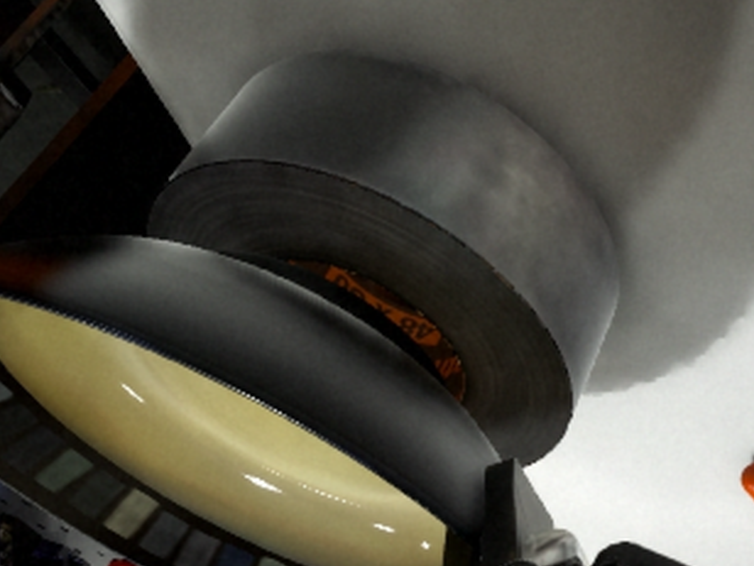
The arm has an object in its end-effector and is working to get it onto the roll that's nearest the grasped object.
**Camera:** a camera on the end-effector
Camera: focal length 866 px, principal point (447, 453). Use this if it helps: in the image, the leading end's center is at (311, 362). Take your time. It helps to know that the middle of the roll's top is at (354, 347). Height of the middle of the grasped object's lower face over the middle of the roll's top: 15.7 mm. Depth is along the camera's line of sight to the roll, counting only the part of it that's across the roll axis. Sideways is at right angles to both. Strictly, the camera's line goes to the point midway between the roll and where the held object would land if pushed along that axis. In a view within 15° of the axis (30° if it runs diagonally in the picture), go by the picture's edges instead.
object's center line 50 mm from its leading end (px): (232, 500)
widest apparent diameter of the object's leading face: 324 px
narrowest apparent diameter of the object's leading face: 143 px
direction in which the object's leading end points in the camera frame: [0.38, -0.82, 0.43]
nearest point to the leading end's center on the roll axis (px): (333, 385)
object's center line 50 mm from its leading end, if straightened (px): (232, 498)
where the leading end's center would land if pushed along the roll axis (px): (333, 324)

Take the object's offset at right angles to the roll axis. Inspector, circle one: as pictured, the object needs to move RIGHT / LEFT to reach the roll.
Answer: Right

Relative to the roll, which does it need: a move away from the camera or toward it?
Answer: away
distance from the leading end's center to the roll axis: 11 mm
